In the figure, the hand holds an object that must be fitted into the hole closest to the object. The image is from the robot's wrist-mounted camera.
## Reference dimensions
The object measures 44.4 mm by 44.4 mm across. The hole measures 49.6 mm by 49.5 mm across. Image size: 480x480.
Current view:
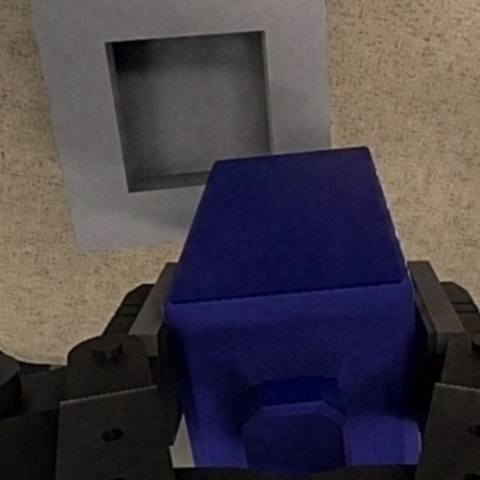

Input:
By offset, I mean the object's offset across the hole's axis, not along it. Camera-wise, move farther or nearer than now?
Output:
Nearer
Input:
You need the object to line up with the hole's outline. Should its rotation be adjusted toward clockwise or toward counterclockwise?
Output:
It should be adjusted toward clockwise.
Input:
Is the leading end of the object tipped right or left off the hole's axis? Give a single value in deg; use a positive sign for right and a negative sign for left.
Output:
8
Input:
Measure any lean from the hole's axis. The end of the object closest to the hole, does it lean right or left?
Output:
It leans right.
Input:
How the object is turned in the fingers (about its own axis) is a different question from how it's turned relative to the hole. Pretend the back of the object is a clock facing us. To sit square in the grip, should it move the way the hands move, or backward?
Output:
It should move the way the hands move, 6°.
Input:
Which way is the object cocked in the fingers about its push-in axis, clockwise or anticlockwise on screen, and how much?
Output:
anticlockwise, 6°
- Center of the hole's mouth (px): (195, 113)
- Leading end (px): (299, 223)
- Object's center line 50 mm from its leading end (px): (299, 315)
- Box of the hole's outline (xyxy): [103, 29, 277, 193]
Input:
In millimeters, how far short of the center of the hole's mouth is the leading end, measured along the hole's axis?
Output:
Unclear from nearly end-on: probably 23 to 46 mm. A side view would settle it.
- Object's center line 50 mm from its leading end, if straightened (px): (330, 308)
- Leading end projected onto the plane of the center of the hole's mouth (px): (284, 185)
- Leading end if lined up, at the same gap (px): (194, 142)
